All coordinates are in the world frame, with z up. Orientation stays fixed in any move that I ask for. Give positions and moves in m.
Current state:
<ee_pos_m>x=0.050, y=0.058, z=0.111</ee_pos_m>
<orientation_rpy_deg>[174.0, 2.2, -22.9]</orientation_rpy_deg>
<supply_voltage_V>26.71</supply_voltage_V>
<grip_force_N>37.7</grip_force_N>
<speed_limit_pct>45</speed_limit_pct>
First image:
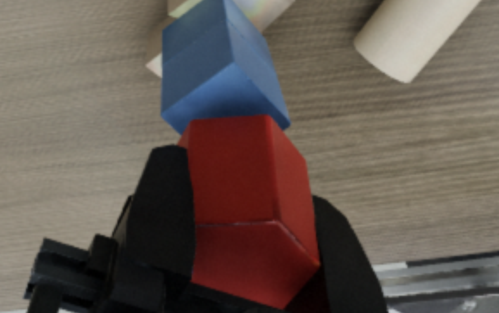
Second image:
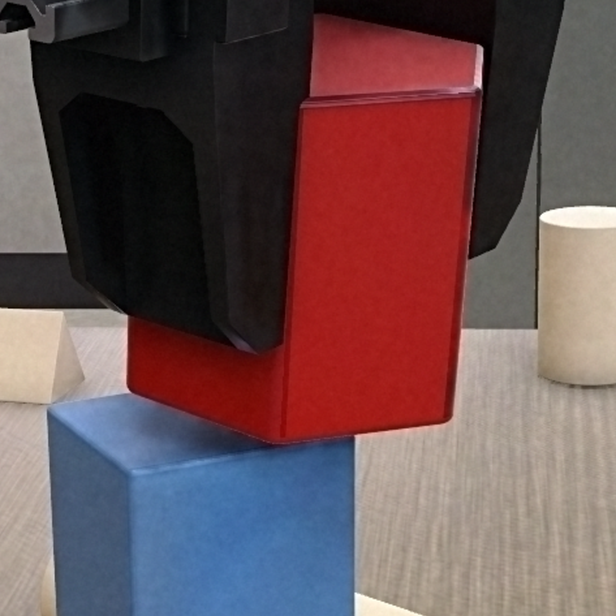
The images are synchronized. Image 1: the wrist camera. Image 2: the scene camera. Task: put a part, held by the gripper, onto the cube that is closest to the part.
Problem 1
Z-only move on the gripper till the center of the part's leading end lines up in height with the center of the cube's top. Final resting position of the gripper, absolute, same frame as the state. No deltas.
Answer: x=0.050, y=0.058, z=0.105

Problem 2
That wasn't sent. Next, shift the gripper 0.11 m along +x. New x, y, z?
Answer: x=0.160, y=0.058, z=0.111
